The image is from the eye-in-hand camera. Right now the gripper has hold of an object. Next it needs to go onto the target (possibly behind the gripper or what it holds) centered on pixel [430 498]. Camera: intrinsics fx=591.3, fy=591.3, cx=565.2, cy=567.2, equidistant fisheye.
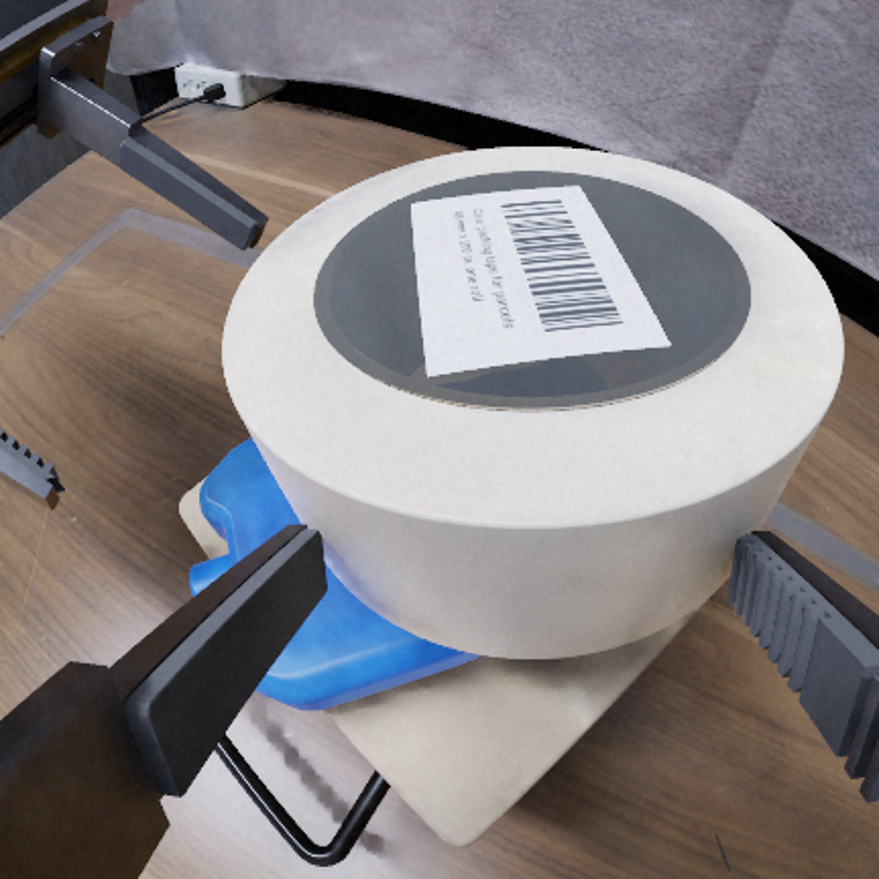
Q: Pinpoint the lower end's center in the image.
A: (532, 425)

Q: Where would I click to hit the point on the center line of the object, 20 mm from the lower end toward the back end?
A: (532, 365)

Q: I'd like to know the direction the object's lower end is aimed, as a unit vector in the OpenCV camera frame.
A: [-0.04, 0.47, 0.88]

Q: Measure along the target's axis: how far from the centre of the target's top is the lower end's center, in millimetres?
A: 27.3 mm

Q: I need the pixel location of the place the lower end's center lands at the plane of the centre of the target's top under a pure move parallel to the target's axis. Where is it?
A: (521, 481)

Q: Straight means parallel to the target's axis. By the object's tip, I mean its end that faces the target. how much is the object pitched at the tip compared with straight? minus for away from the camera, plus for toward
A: +6°

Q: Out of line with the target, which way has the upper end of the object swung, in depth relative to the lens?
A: Away from the lens

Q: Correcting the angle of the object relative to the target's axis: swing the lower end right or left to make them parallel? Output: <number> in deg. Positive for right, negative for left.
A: -7

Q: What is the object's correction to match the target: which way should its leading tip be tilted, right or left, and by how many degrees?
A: Left, 7 degrees

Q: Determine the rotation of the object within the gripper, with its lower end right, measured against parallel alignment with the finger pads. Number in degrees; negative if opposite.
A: +1

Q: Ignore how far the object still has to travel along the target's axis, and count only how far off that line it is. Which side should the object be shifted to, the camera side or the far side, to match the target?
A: The camera side, 7.1 mm.

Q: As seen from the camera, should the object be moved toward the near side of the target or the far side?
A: near
